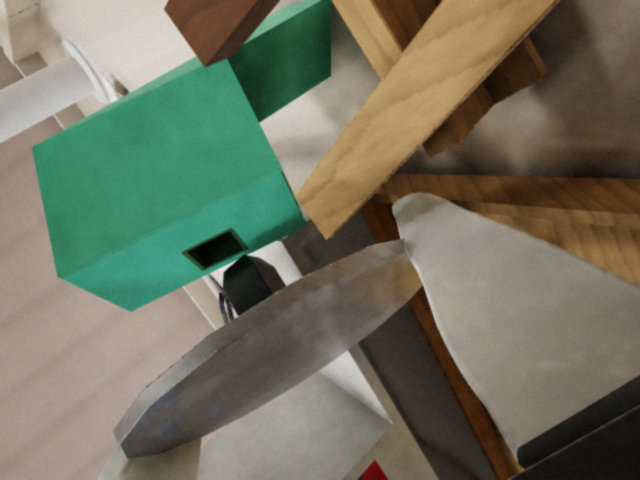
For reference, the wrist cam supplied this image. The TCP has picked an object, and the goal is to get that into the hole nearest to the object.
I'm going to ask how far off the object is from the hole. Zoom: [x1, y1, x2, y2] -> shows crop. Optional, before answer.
[140, 190, 370, 420]
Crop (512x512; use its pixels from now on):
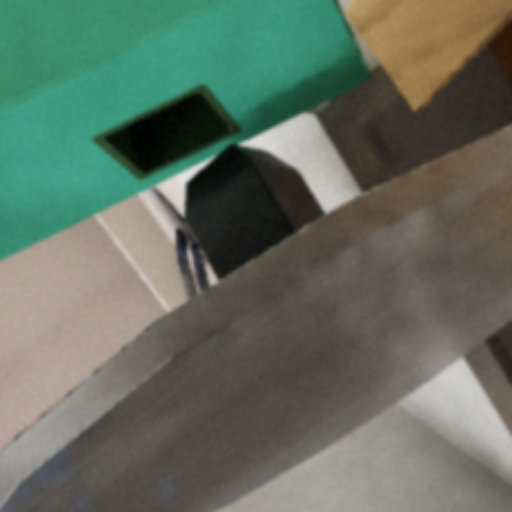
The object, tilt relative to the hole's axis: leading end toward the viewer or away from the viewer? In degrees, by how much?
Toward, 3°
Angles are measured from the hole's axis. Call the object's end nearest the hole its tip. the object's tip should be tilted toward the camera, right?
no
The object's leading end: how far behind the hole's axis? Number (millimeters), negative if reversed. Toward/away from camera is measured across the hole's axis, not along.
5
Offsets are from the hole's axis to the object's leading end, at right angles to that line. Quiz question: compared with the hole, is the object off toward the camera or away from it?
Away from it
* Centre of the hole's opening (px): (170, 134)
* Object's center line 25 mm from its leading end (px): (343, 363)
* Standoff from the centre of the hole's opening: 3 mm
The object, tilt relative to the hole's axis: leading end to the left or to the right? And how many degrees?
Left, 8°
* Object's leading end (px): (225, 165)
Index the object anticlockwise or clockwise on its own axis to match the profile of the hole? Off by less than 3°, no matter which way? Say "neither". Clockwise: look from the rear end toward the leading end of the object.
Clockwise
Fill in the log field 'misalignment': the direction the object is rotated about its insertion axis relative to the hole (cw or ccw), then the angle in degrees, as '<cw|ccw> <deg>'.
ccw 19
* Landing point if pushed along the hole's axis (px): (215, 141)
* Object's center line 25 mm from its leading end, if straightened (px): (310, 377)
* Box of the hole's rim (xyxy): [103, 91, 232, 174]
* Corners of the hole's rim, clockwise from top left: (103, 138), (199, 91), (232, 131), (144, 174)
